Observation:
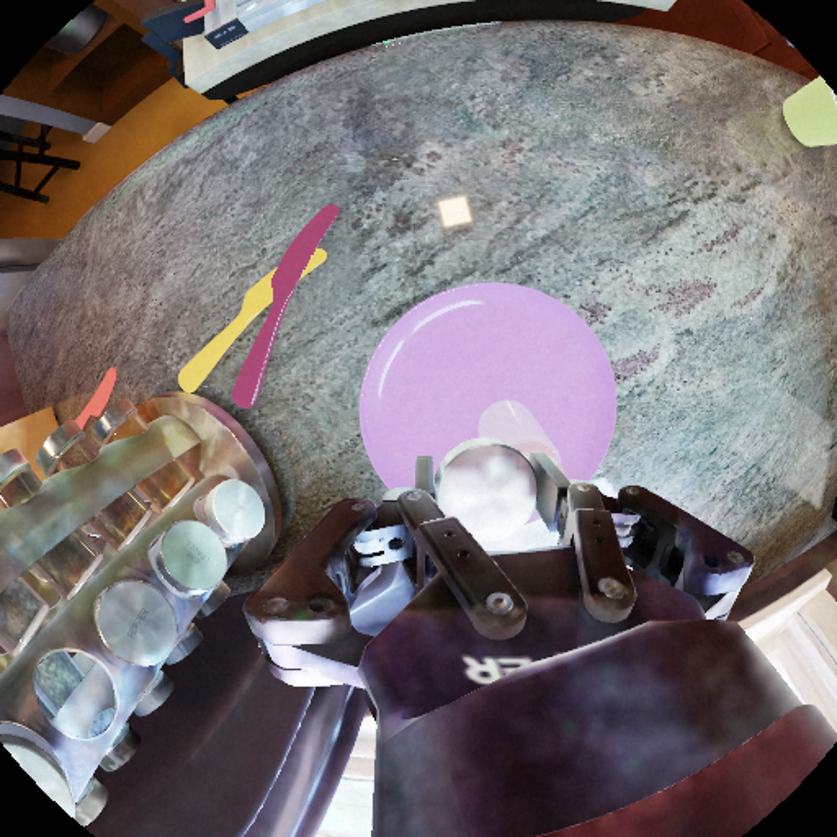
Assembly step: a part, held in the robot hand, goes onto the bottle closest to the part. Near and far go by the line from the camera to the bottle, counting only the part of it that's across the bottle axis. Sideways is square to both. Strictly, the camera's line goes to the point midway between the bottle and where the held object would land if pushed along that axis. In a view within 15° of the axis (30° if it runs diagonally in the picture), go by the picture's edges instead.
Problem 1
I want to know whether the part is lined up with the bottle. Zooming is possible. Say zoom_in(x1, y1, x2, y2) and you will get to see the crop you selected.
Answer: zoom_in(280, 310, 600, 630)
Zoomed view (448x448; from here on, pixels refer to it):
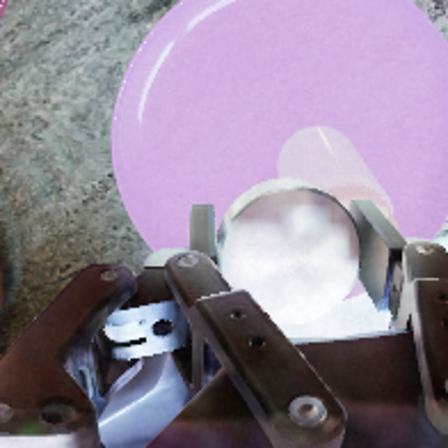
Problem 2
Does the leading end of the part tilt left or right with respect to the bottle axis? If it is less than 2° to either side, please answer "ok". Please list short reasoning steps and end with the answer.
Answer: Leading end at [284, 245]
10 mm back along its center line: [290, 255]
If it were straight, that would be at [287, 261]
The difference has a component of 4.3 px right
At about 3.28 px/mm, that's 4.3 / 3.28 = 1.3 mm
Its rear end leans asin(1.3 / 10) = 7° that way, so its leading end points left
So: left
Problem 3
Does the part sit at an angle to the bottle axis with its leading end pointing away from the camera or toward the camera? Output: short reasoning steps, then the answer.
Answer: Leading end at [284, 245]
10 mm back along its center line: [290, 255]
If it were straight, that would be at [287, 261]
The difference has a component of 4.3 px toward the camera
At about 2.82 px/mm, that's 4.3 / 2.82 = 1.5 mm
Its rear end leans asin(1.5 / 10) = 9° that way, so its leading end points away from the camera
So: away
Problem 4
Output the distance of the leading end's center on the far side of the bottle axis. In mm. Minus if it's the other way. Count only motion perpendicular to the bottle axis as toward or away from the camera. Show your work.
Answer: Leading end at [284, 245], bottle at [350, 241]
Gap along the axis ≈ 22.4 mm
Pushed straight on, it lands at [279, 216]
Its miss has a component of 47.0 px toward the camera
Scale that way ≈ 2.39 px/mm
Offset = 47.0 / 2.39 = 19.7 mm
So: -19.7
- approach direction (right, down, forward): [0.07, -0.31, 0.95]
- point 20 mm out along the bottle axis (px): [362, 269]
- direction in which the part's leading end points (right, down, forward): [0.01, -0.13, 0.99]
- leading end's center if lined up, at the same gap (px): [363, 273]
